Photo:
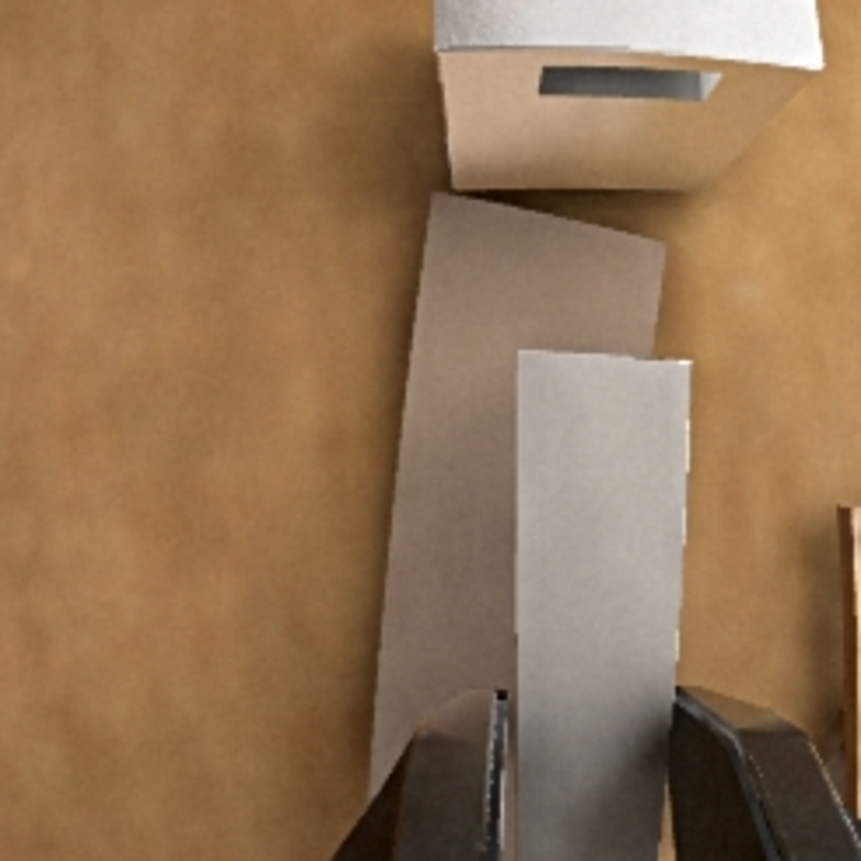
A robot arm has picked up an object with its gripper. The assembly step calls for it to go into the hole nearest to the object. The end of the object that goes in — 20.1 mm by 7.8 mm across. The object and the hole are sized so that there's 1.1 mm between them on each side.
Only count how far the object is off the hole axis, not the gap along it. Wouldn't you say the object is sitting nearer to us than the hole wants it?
Yes
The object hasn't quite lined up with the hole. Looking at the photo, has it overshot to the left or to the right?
It has overshot to the left.
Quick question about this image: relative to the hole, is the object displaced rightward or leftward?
It's displaced leftward.
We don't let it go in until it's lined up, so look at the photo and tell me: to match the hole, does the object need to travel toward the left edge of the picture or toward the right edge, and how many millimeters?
Toward the right edge, 4.3 mm
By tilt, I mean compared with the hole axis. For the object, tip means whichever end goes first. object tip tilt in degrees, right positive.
3
